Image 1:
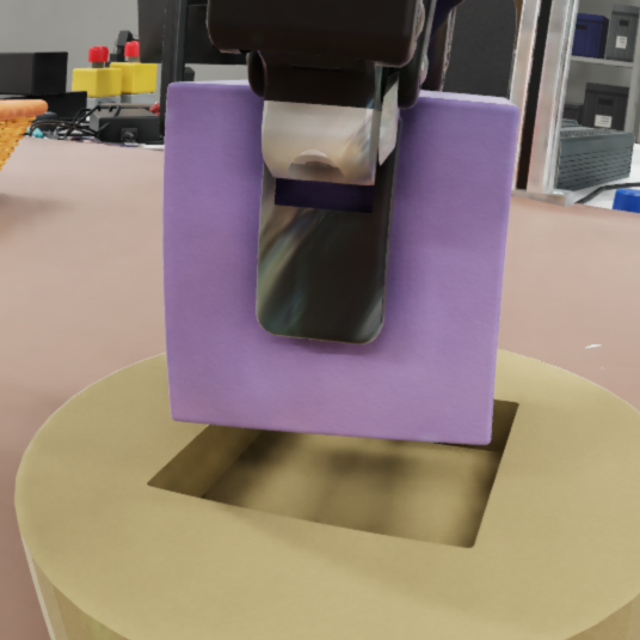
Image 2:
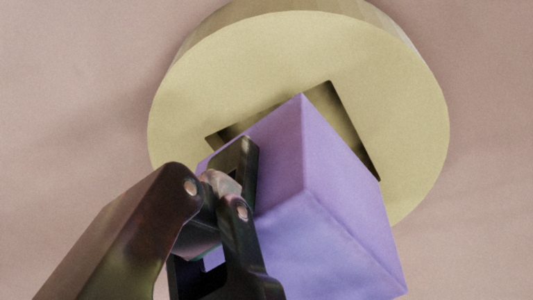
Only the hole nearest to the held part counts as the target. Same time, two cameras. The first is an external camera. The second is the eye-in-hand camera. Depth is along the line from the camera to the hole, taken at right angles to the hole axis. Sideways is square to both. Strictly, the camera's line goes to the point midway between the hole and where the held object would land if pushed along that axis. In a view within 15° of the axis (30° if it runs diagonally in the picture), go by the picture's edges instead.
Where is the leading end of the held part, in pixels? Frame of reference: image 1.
(348, 376)

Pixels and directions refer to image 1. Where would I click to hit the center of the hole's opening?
(350, 441)

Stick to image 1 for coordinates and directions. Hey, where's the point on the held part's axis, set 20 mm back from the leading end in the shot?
(349, 286)

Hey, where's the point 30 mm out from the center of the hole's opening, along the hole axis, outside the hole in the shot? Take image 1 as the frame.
(351, 308)

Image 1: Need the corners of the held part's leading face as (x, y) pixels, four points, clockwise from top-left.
(250, 324), (485, 341), (490, 447), (169, 422)

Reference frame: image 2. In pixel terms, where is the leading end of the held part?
(287, 172)

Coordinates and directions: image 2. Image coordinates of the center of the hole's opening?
(295, 159)

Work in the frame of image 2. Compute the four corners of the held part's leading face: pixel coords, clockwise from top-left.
(196, 163), (301, 90), (378, 180), (277, 234)

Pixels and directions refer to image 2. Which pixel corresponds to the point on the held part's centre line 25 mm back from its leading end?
(287, 209)

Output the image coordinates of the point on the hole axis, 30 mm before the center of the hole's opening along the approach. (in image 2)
(296, 202)

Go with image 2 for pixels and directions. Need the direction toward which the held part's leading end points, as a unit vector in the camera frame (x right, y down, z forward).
[0.05, -0.58, 0.81]

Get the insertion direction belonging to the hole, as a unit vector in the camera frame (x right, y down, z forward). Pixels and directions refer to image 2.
[0.04, -0.60, 0.80]

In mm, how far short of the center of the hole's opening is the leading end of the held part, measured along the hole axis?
13.0 mm

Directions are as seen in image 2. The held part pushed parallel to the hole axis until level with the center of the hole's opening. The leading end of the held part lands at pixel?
(287, 155)

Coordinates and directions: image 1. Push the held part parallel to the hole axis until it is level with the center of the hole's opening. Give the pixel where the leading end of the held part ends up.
(348, 431)

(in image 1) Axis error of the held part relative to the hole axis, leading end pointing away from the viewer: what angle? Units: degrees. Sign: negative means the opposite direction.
-1

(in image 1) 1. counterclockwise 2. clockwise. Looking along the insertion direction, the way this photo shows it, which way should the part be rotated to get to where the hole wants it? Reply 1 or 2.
2

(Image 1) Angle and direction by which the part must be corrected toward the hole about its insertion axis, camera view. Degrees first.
11° clockwise

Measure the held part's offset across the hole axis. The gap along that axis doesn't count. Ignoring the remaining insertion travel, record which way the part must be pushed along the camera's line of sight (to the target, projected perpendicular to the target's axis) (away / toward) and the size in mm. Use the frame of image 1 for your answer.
Toward, 4.9 mm

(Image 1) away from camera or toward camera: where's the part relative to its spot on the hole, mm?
away from camera, 4.9 mm
